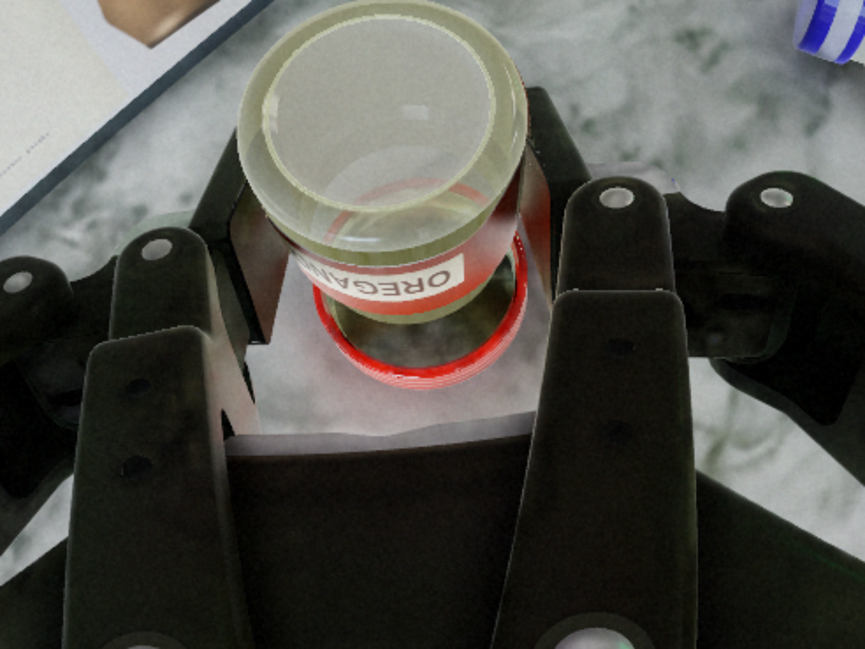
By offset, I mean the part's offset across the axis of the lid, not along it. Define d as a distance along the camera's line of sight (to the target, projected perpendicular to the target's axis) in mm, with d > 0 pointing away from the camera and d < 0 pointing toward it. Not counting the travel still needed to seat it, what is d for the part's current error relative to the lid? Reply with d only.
9
